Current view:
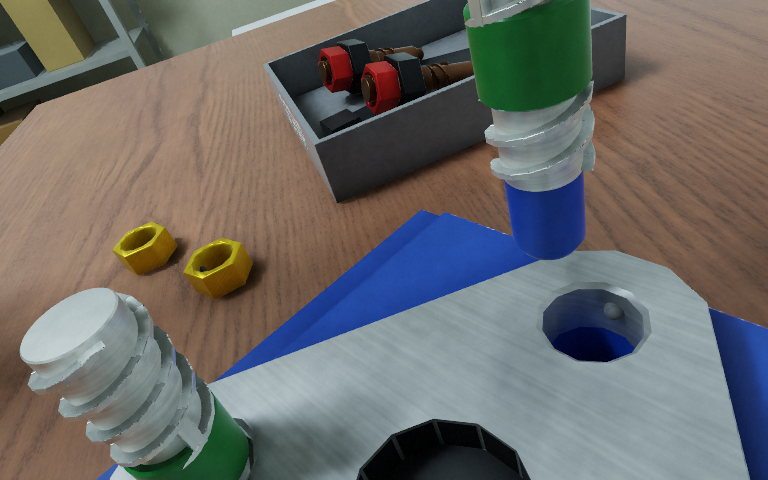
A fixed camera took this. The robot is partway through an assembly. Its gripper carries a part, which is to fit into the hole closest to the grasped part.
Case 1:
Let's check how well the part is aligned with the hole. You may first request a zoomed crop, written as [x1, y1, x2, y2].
[298, 10, 768, 480]
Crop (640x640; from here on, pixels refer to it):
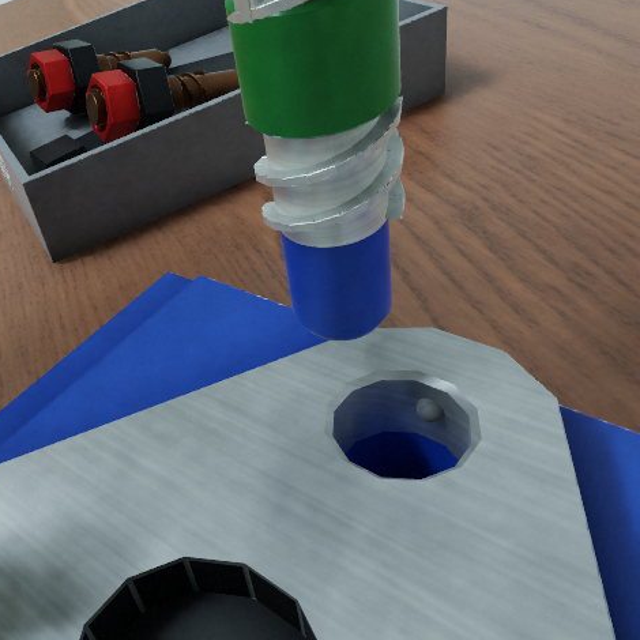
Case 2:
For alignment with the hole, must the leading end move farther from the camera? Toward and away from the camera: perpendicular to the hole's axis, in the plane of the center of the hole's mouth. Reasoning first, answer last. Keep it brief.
Leading end at [342, 315], hole at [399, 421]
Gap along the axis ≈ 12.8 mm
Pushed straight in, it lands at [347, 369]
Its miss has a component of 52.4 px farther from the camera
Scale that way ≈ 4.31 px/mm
Offset = 52.4 / 4.31 = 12.2 mm
Answer: No
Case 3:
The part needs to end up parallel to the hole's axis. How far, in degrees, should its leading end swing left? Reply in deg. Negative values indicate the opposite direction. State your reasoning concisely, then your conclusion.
Leading end at [342, 315]
30 mm back along its center line: [326, 159]
If it were straight, that would be at [329, 155]
The difference has a component of 3.4 px left
At about 7.4 px/mm, that's 3.4 / 7.4 = 0.5 mm
Its top leans asin(0.5 / 30) = 1° that way, so its leading end points right
Answer: 1
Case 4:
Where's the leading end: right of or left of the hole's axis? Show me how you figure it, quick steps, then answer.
Leading end at [342, 315], hole at [399, 421]
Gap along the axis ≈ 12.8 mm
Pushed straight in, it lands at [347, 369]
Its miss has a component of 49.4 px left
Scale that way ≈ 6.22 px/mm
Offset = 49.4 / 6.22 = 7.9 mm
Answer: Left
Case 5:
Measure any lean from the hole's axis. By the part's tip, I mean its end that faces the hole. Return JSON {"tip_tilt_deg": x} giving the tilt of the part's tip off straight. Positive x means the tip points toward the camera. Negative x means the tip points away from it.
{"tip_tilt_deg": -2}
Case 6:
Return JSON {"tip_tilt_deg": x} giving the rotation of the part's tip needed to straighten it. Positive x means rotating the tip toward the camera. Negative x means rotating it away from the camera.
{"tip_tilt_deg": 2}
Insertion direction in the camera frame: [0.26, 0.76, 0.60]
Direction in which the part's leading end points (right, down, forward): [0.28, 0.74, 0.62]
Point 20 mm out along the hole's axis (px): [397, 330]
